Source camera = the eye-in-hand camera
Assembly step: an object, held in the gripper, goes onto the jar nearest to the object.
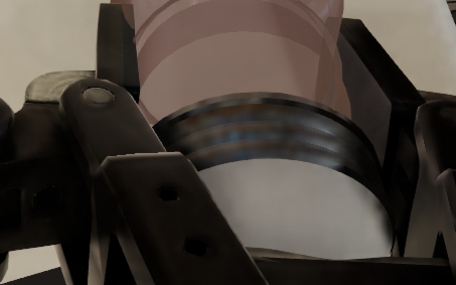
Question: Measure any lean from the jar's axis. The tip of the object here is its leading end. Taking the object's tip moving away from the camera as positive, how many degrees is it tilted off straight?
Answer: -8°
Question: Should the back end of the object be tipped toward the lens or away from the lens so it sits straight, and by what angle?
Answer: Toward the lens, 8°
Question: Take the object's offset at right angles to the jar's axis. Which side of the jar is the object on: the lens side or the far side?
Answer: the far side
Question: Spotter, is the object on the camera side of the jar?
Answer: No
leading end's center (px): [248, 183]
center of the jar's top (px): [241, 123]
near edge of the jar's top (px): [227, 32]
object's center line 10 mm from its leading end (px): [256, 234]
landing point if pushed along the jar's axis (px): [246, 170]
